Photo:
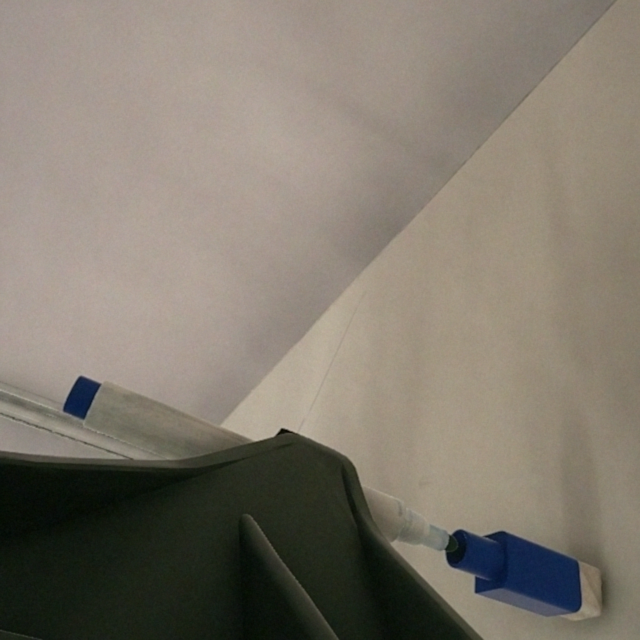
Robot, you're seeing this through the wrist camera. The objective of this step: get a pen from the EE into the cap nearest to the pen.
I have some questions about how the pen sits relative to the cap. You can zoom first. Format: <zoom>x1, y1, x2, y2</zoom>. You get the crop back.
<zoom>370, 420, 590, 640</zoom>
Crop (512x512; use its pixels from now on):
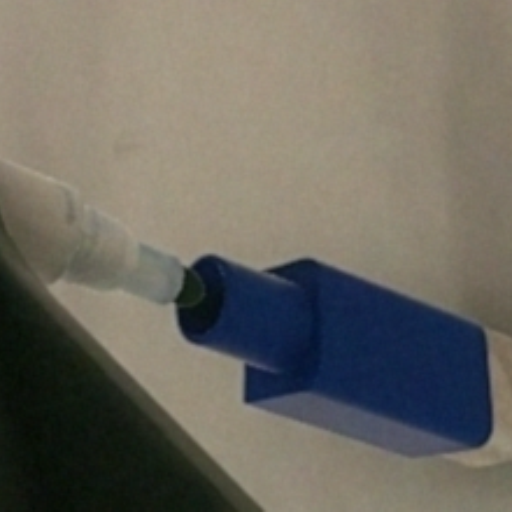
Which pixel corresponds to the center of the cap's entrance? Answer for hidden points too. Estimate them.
(201, 298)
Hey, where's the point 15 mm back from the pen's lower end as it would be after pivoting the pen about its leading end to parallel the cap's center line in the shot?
(67, 245)
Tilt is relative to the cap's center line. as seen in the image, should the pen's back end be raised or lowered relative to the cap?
it should be lowered.
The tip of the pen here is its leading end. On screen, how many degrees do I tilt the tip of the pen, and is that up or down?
1.7°, up
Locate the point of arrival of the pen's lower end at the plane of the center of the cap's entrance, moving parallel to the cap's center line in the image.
(251, 311)
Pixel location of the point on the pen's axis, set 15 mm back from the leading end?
(63, 239)
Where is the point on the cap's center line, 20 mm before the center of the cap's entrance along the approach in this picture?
(33, 238)
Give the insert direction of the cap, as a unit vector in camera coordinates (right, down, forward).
[0.87, 0.40, 0.29]
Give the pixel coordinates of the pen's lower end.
(200, 293)
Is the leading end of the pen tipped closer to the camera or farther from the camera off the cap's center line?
closer
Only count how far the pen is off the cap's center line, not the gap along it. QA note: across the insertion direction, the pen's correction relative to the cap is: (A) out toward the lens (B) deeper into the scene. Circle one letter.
B
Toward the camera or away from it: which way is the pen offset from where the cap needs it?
Toward
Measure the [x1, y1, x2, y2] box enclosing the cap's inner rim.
[178, 261, 224, 335]
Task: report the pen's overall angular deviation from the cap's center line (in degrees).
4.4°
